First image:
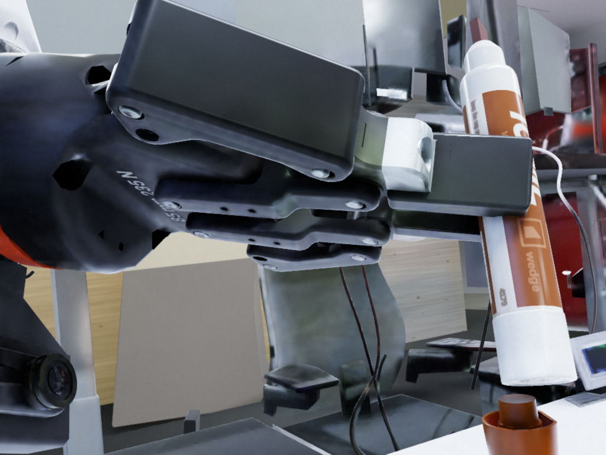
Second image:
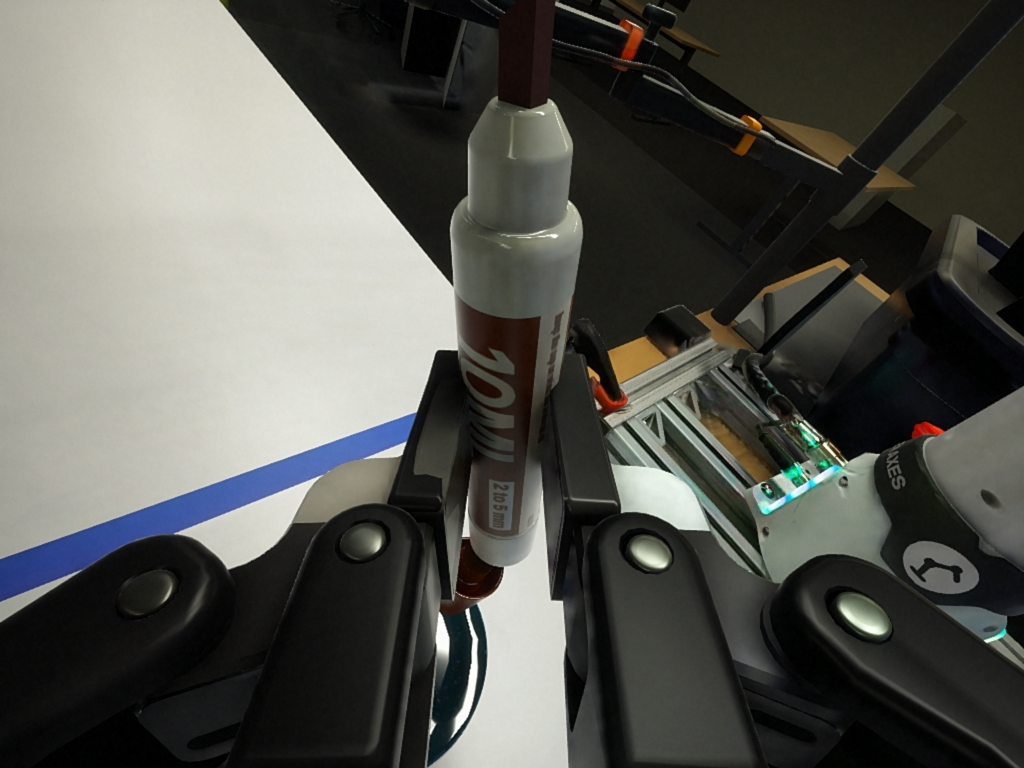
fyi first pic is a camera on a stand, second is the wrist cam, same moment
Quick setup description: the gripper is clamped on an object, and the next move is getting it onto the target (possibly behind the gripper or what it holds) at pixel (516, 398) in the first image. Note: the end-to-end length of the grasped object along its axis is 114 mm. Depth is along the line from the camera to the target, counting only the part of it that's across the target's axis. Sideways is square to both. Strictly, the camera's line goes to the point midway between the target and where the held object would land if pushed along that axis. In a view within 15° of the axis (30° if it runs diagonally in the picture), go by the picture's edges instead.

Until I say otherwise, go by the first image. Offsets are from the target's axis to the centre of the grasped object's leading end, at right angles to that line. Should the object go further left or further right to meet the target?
left
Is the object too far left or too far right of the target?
right
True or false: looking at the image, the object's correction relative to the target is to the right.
False
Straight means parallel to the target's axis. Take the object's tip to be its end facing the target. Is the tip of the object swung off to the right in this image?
Yes.
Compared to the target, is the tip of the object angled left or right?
Right.
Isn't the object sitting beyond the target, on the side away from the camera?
No
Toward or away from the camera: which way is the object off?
Toward the camera
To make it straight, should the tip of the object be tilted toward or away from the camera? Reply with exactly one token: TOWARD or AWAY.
AWAY
